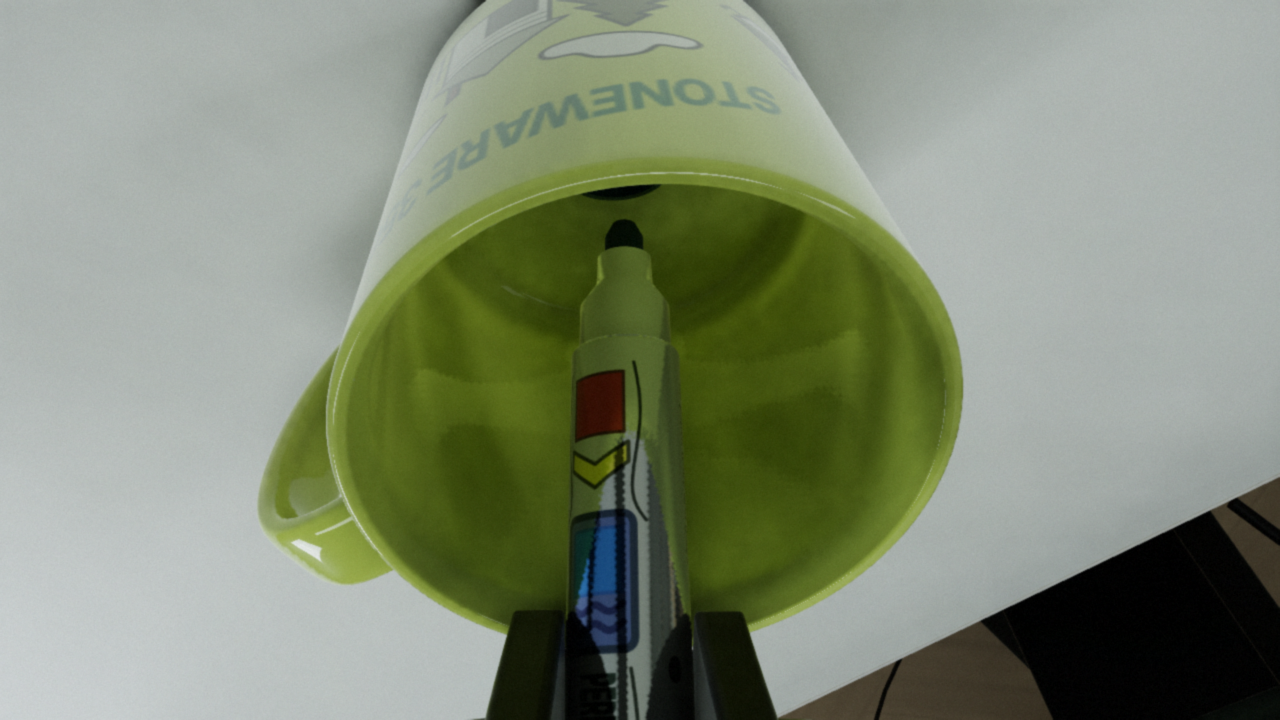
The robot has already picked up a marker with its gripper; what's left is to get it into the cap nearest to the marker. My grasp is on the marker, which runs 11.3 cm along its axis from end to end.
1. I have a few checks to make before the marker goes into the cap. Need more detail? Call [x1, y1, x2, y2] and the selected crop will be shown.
[470, 90, 800, 420]
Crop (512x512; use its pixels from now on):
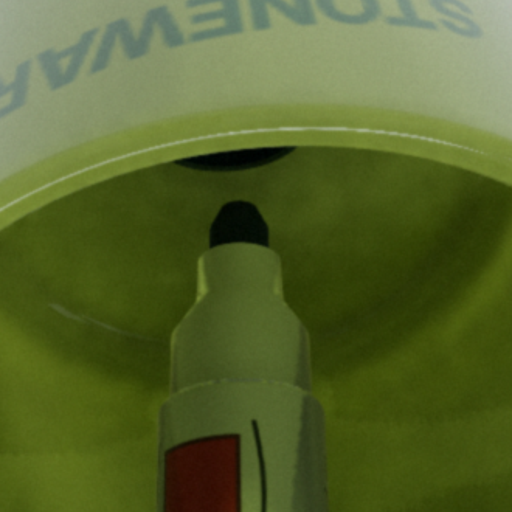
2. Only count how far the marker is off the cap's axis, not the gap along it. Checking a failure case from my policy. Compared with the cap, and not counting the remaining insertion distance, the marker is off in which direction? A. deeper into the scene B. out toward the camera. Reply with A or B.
B
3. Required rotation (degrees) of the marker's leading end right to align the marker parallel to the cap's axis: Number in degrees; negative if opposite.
-3
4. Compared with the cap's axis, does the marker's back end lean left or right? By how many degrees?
left, 3 degrees
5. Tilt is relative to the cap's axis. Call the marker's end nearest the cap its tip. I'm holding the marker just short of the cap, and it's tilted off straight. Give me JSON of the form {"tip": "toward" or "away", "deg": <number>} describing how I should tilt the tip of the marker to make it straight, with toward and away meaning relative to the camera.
{"tip": "toward", "deg": 4}
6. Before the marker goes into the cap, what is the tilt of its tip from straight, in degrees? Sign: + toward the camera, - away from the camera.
-4°
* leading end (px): [238, 203]
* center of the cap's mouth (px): [229, 133]
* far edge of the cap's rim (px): [231, 166]
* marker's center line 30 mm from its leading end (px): [241, 460]
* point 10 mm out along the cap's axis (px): [235, 212]
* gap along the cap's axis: 11 mm
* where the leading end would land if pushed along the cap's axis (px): [231, 118]
